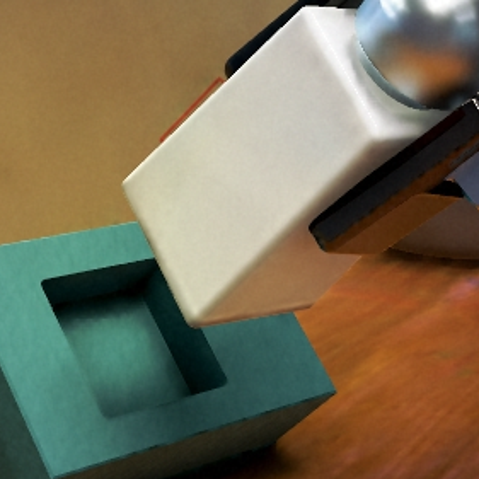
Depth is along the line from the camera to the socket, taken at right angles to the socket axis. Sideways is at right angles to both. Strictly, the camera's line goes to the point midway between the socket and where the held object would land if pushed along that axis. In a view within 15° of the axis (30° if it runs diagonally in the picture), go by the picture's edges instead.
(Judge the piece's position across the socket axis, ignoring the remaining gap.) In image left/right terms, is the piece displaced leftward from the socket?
No

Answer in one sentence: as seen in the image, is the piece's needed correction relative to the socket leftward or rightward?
Its needed correction is leftward.

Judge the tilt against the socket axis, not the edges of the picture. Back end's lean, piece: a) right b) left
a

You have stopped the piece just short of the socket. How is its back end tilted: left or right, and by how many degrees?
Right, 3°

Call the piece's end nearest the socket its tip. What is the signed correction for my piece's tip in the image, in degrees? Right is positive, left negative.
3°

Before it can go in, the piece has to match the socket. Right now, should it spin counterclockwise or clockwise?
counterclockwise

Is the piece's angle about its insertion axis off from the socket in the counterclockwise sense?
No.

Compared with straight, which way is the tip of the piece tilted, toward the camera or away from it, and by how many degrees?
Toward the camera, 4°
